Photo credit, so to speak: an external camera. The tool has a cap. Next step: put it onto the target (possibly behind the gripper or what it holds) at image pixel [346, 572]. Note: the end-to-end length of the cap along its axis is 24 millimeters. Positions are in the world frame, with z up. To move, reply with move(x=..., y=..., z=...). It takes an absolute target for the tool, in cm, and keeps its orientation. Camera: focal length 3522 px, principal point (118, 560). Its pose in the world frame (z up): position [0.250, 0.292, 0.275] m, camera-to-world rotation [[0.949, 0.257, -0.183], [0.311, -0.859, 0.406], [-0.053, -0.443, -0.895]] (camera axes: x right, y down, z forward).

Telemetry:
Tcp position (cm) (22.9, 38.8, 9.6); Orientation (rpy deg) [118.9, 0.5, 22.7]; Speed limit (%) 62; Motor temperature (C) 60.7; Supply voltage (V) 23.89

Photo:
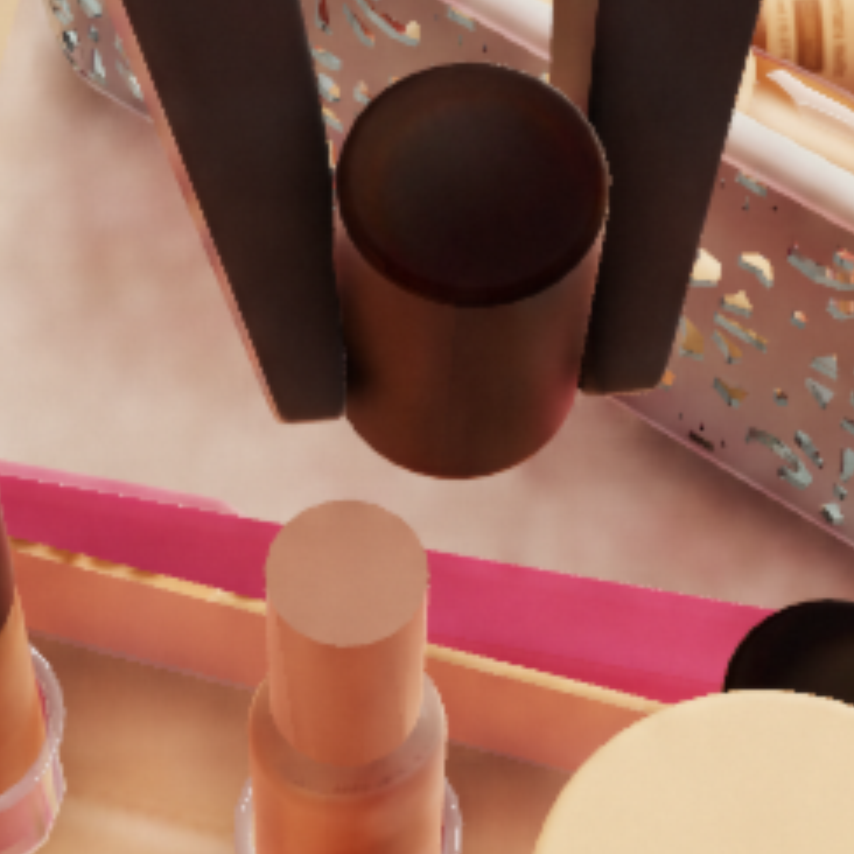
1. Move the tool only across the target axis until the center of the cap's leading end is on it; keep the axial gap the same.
move(x=22.3, y=38.7, z=9.6)
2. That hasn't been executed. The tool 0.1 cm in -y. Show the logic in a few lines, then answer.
Now at (22.9, 38.8, 9.6)
Move by (0.0, -0.1, 0.0)
x: 22.9 + 0.0 = 22.9
y: 38.8 - 0.1 = 38.7
z: 9.6 + 0.0 = 9.6
So: move(x=22.9, y=38.7, z=9.6)
